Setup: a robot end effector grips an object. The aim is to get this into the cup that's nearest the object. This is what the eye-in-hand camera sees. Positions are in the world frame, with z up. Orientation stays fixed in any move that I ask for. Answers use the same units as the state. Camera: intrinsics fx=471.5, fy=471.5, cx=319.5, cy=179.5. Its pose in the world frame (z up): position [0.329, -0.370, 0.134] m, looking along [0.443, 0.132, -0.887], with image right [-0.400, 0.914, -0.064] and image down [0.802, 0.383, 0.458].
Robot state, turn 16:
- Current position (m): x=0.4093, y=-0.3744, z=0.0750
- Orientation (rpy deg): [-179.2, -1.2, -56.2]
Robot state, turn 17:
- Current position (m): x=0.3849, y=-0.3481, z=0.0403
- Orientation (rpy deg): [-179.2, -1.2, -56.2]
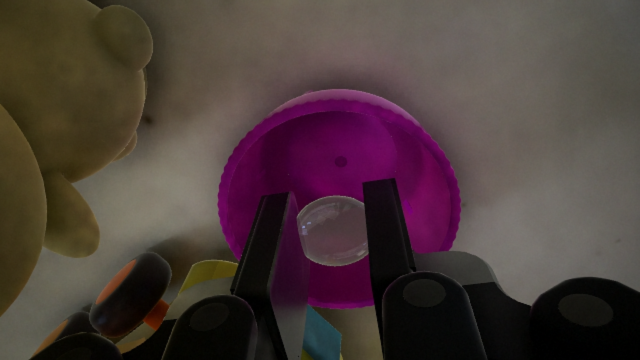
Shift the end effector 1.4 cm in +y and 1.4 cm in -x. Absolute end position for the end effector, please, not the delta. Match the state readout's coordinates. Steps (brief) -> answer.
Now at x=0.3849, y=-0.3481, z=0.0403
Move by x=-0.0140, y=0.0140, z=0.0000
x: 0.3849 - 0.0140 = 0.3709
y: -0.3481 + 0.0140 = -0.3341
z: 0.0403 + 0.0000 = 0.0403
Answer: x=0.3709, y=-0.3341, z=0.0403
